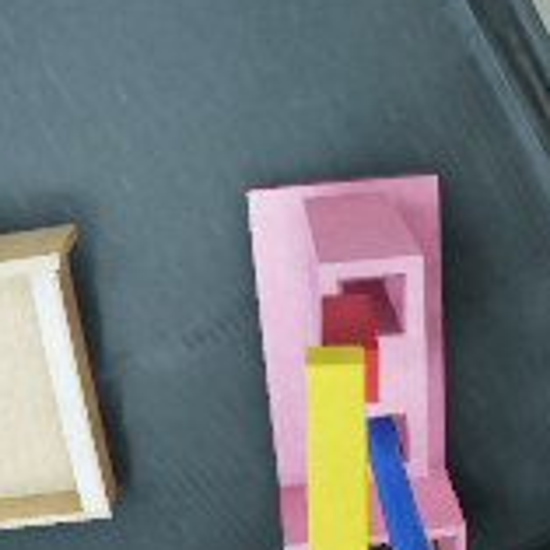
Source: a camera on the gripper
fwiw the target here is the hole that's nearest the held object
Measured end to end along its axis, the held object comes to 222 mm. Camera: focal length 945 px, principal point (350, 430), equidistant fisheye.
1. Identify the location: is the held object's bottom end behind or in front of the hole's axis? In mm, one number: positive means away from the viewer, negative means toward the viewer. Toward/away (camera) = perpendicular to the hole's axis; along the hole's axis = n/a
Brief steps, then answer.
Leading end at (344, 317), hole at (373, 308)
Gap along the axis ≈ 12.7 mm
Pushed straight in, it lands at (340, 303)
Its miss has a component of 14.6 px toward the viewer
Scale that way ≈ 2.82 px/mm
Offset = 14.6 / 2.82 = 5.2 mm
=> -5.2

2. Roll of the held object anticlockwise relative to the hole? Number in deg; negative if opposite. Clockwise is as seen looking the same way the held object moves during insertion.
-3

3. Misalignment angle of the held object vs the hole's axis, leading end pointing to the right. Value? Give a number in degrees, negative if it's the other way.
2

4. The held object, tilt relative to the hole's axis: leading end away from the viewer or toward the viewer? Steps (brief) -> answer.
If it were straight, the held object would be seen about 23° from end-on
It's seen about 15° from end-on
Its tail end leans 23 - 15 = 8° toward the viewer, so its leading end points away from the viewer
=> Away

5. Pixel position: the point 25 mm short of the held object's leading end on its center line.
(346, 339)

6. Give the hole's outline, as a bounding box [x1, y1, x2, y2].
[338, 274, 407, 342]

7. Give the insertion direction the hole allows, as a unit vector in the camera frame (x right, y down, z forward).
[-0.11, -0.48, 0.87]
